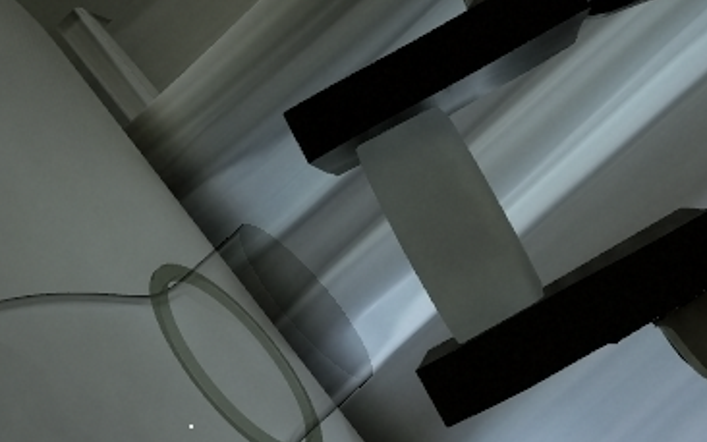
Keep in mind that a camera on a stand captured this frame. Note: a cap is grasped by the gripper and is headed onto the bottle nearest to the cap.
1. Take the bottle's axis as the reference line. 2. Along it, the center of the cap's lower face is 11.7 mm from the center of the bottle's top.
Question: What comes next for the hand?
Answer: Swing the cap's tail end 13° up in the image and 3° toward the camera, pivoting on its leading end. Move the cap 3.2 mm up in the image and 10.5 mm toward the camera. Then slide it straight on.
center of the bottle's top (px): (306, 298)
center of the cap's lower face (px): (409, 243)
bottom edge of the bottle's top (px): (372, 377)
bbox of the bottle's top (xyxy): [238, 223, 372, 378]
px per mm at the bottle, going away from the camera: 2.1
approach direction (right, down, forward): [-0.74, 0.67, 0.03]
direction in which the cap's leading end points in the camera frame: [-0.88, 0.48, 0.02]
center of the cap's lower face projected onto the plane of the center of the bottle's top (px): (339, 306)
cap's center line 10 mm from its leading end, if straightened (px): (469, 189)
